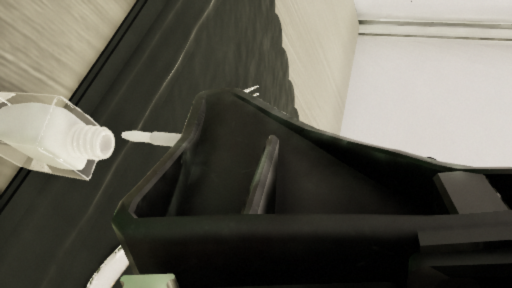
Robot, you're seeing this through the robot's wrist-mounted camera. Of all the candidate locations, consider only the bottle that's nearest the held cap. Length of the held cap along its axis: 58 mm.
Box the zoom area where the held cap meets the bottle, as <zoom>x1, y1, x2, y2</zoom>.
<zoom>100, 100, 210, 210</zoom>
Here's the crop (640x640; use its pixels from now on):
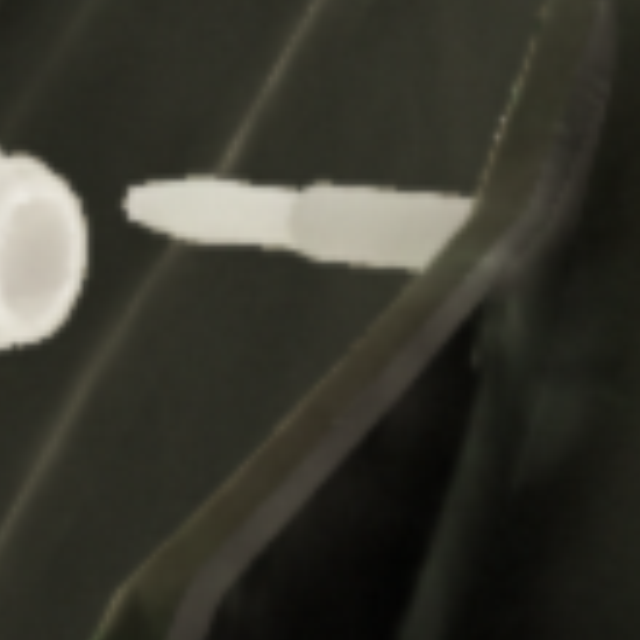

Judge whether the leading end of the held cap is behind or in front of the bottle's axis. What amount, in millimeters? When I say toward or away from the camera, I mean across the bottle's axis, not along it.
Behind, 2 mm

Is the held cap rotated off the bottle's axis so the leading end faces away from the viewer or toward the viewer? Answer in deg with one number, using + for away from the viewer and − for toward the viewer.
0

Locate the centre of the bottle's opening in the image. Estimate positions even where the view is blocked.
(36,258)

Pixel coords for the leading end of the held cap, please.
(137,203)

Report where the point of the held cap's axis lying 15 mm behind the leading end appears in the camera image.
(357,225)

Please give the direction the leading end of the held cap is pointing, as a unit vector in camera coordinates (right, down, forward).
[-0.93, -0.09, 0.35]

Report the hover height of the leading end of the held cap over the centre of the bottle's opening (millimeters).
5 mm

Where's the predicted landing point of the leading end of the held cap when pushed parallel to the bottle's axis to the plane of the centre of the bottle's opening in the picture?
(64,194)
